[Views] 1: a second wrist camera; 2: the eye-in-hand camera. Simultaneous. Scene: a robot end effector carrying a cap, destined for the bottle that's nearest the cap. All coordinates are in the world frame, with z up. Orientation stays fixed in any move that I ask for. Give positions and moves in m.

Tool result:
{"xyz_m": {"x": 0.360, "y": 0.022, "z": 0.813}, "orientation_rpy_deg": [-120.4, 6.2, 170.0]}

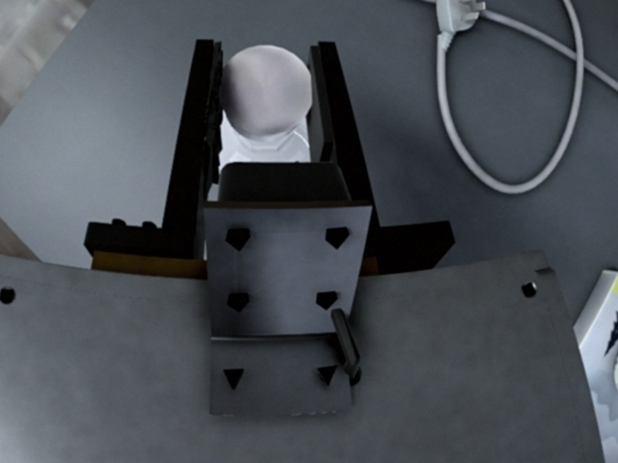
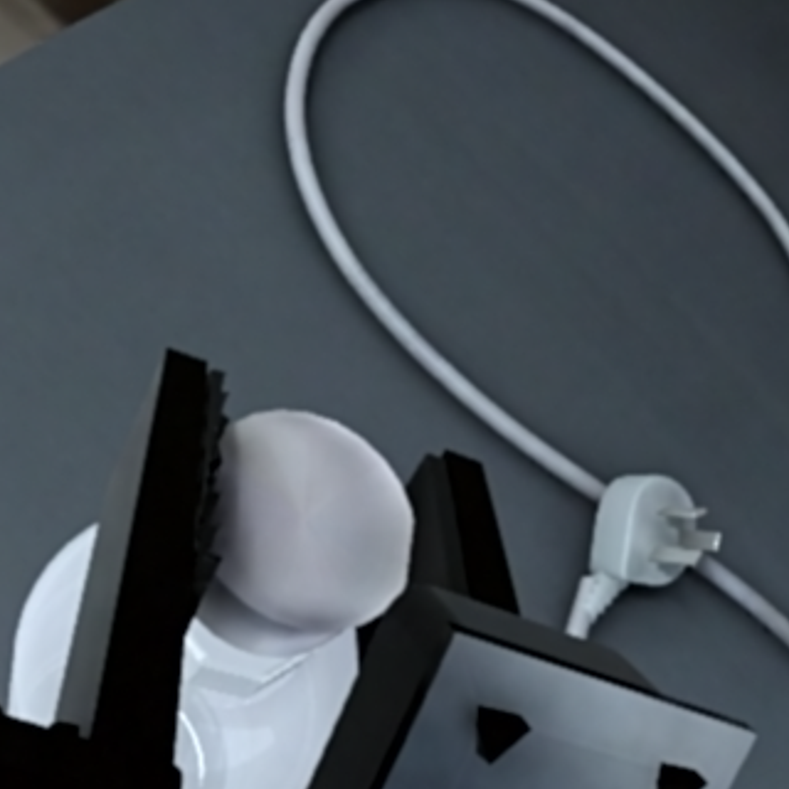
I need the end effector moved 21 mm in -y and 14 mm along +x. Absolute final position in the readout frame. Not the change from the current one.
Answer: {"x": 0.374, "y": 0.001, "z": 0.813}

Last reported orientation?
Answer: [-120.4, 6.2, 170.0]
